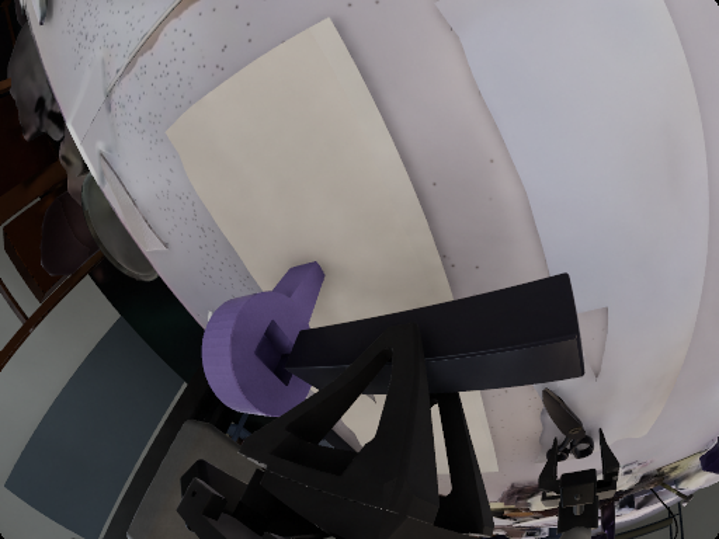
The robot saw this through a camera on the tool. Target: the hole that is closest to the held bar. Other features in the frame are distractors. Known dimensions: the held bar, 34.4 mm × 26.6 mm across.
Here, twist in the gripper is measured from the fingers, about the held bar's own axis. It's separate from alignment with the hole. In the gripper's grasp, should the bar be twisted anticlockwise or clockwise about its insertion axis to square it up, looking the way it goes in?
Clockwise
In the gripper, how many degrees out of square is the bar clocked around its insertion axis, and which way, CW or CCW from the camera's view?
8° CCW
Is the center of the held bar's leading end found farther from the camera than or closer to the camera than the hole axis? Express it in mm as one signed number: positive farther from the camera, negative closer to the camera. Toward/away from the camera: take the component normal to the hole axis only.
5
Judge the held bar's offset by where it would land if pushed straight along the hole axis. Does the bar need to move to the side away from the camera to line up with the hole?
No
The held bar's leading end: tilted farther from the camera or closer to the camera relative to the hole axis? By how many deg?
farther, 14 degrees
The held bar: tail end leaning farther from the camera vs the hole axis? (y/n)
no
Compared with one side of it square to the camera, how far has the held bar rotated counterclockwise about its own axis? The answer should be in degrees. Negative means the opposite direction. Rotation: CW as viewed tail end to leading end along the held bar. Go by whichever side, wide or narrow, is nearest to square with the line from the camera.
-30
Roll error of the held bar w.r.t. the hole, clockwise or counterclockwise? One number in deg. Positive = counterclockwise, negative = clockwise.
8
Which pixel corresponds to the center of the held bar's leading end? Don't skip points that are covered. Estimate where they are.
x=311, y=362
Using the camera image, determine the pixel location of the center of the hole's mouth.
x=279, y=353
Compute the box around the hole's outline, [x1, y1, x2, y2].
[253, 318, 301, 387]
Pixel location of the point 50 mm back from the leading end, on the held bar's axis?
x=376, y=358
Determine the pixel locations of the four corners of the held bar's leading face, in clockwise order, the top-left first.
x=299, y=329, x=336, y=356, x=323, y=393, x=282, y=368
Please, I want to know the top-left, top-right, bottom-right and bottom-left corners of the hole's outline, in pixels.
x=272, y=318, x=301, y=353, x=287, y=387, x=253, y=353
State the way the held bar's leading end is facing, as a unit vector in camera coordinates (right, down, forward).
[-0.75, 0.25, 0.61]
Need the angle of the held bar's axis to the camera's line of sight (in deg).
40 degrees
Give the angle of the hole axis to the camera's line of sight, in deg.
48 degrees
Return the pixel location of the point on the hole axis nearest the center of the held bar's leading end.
x=305, y=351
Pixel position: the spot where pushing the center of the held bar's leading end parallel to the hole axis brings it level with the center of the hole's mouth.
x=285, y=363
